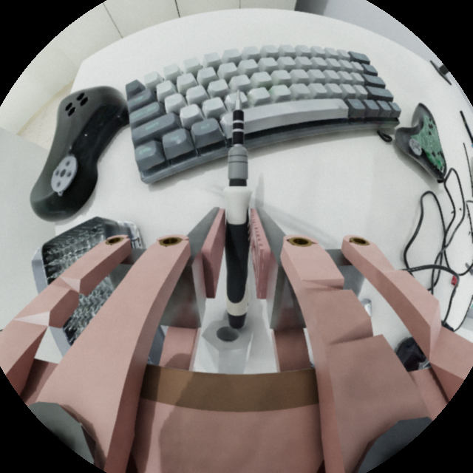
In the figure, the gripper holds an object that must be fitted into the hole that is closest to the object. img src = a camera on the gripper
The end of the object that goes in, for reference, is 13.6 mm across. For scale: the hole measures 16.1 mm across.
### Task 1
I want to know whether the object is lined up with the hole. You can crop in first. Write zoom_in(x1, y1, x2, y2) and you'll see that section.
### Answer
zoom_in(180, 260, 290, 370)
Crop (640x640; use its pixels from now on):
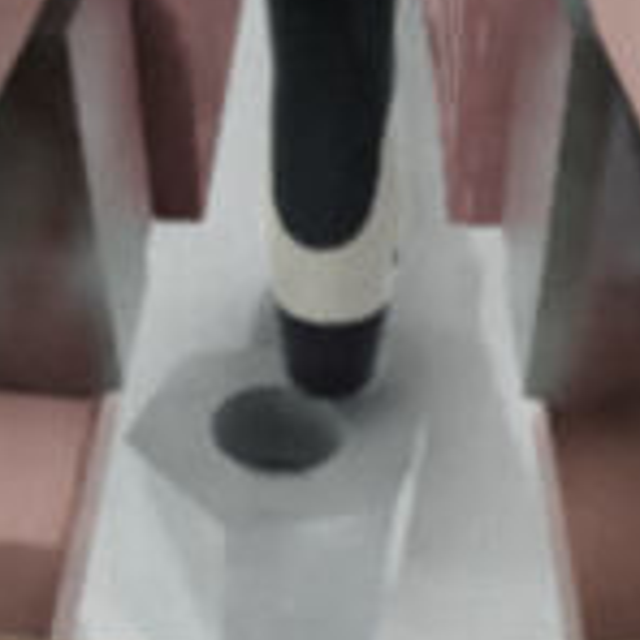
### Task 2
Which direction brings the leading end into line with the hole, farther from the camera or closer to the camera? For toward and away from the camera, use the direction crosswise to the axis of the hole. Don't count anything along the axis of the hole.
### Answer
Closer
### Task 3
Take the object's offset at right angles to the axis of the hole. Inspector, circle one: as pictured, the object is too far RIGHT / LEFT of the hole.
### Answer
Right
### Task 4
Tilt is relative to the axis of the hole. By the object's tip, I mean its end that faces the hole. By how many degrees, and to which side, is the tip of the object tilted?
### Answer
4° to the right
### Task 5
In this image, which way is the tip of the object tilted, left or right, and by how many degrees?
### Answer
Right, 4 degrees
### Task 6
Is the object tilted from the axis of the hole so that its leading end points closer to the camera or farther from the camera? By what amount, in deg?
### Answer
1° farther
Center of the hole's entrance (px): (278, 427)
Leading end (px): (331, 382)
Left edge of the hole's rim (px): (209, 420)
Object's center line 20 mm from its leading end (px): (332, 253)
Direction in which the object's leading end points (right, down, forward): [-0.01, 0.97, 0.23]
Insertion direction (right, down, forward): [-0.08, 0.97, 0.21]
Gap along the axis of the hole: 1.1 mm
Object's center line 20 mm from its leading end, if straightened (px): (345, 251)
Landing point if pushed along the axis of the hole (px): (330, 389)
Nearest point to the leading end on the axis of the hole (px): (278, 421)
